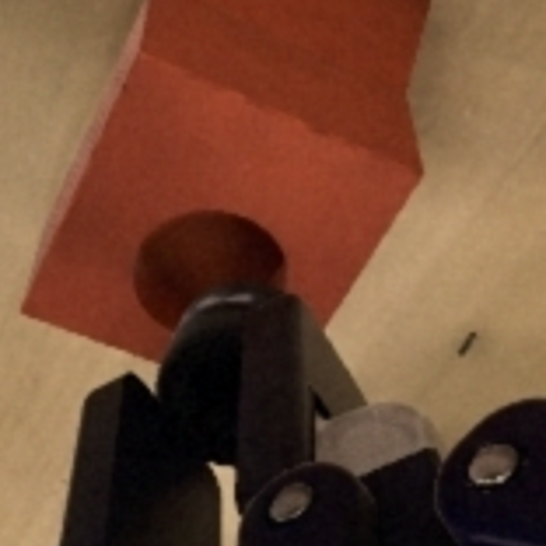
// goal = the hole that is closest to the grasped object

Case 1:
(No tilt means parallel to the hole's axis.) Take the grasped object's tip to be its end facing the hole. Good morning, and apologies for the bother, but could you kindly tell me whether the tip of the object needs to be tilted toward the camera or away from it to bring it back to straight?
Toward

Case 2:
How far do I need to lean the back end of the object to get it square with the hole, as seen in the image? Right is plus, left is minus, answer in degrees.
6°

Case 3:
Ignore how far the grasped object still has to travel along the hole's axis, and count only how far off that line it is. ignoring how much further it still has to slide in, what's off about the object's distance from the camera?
it's too far

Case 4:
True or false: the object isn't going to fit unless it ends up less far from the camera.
True

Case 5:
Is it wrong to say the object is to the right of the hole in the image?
No
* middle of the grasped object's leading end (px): (246, 348)
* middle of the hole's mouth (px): (210, 277)
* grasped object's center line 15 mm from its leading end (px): (233, 396)
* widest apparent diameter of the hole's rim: 157 px
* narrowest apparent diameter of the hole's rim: 129 px
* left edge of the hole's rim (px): (130, 274)
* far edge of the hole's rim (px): (208, 340)

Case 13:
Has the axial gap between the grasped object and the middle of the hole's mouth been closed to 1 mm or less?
no
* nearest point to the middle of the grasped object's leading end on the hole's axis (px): (206, 335)
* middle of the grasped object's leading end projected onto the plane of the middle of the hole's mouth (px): (247, 291)
